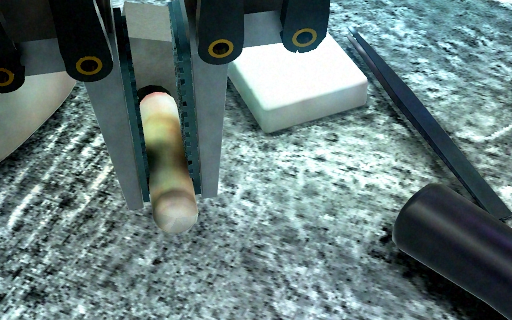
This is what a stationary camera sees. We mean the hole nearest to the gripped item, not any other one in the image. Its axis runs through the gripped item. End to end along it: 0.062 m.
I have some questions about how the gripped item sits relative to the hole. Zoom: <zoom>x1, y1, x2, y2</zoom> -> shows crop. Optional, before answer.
<zoom>80, 50, 240, 210</zoom>
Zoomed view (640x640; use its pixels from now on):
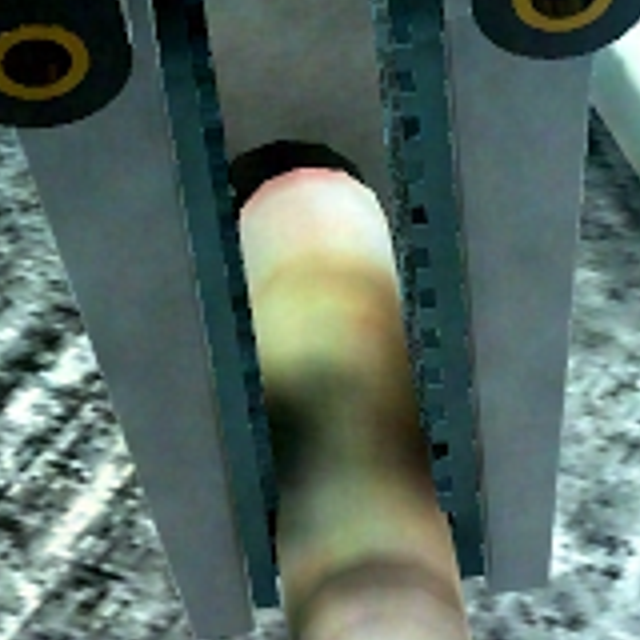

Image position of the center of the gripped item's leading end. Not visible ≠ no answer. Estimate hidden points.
(310, 225)

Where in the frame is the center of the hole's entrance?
(288, 206)

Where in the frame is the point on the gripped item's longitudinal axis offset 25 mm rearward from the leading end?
(337, 386)

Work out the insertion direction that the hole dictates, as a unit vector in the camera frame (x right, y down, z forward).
[-0.18, -0.65, 0.74]

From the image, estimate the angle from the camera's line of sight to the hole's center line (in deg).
37 degrees

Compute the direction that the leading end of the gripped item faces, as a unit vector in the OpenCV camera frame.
[-0.18, -0.56, 0.81]

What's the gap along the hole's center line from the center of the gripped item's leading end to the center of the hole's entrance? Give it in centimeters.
0.40 cm

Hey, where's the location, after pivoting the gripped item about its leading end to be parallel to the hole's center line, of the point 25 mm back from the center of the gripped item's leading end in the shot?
(340, 416)

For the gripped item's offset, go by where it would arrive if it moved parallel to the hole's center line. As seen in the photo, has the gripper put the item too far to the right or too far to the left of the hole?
It has put it too far to the right.

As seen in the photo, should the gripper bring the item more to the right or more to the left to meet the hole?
It should bring it more to the left.

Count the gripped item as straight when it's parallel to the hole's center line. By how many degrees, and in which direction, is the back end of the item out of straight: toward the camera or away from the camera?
7°, toward the camera

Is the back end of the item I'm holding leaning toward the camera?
Yes.

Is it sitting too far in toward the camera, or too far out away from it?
Too far in toward the camera

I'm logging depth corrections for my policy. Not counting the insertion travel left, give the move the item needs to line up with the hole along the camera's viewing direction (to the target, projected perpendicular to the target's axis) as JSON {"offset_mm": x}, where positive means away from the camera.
{"offset_mm": 0.8}

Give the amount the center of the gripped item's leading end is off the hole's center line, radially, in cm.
0.18 cm
